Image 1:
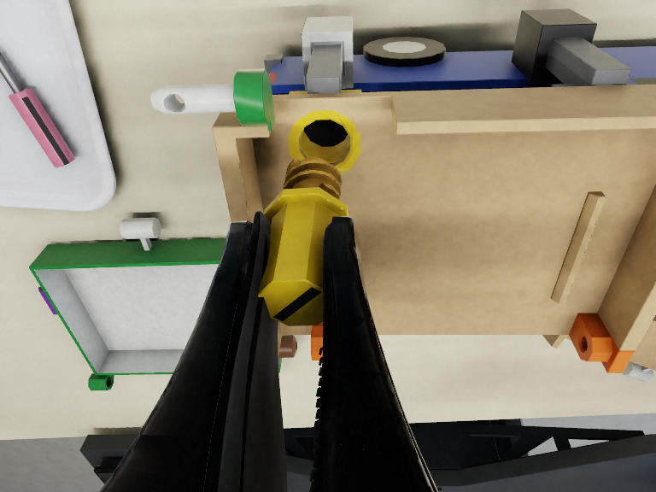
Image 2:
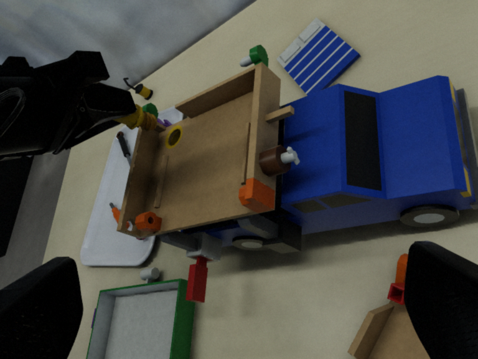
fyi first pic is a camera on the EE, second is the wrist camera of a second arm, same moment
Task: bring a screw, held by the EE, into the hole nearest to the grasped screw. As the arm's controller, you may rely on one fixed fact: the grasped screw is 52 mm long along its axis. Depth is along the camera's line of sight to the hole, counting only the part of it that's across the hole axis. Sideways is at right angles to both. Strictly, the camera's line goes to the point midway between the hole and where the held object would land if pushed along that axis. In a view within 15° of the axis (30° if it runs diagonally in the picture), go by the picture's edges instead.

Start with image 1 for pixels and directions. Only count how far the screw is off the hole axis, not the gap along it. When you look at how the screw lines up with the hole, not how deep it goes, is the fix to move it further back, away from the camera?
Yes

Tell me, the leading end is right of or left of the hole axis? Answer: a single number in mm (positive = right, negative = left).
-2.5

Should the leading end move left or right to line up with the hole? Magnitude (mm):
right, 2.5 mm

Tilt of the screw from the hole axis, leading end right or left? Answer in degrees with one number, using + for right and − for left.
1

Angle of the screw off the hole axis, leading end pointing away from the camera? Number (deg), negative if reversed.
-9
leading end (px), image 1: (314, 174)
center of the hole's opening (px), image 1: (324, 145)
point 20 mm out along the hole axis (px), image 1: (322, 171)
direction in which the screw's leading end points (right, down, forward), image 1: [0.06, -0.73, 0.68]
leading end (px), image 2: (153, 124)
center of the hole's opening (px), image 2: (173, 137)
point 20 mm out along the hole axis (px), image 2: (159, 128)
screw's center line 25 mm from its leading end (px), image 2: (132, 116)
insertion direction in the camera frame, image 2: [0.64, 0.37, 0.67]
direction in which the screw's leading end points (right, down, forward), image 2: [0.68, 0.22, 0.70]
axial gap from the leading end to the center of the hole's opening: 26.5 mm
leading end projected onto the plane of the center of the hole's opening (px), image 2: (172, 135)
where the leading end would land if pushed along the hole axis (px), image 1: (318, 139)

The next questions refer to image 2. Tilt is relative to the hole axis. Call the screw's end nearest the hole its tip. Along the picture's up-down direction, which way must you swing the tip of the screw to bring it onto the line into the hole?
Downward

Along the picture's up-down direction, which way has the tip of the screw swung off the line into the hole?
Upward
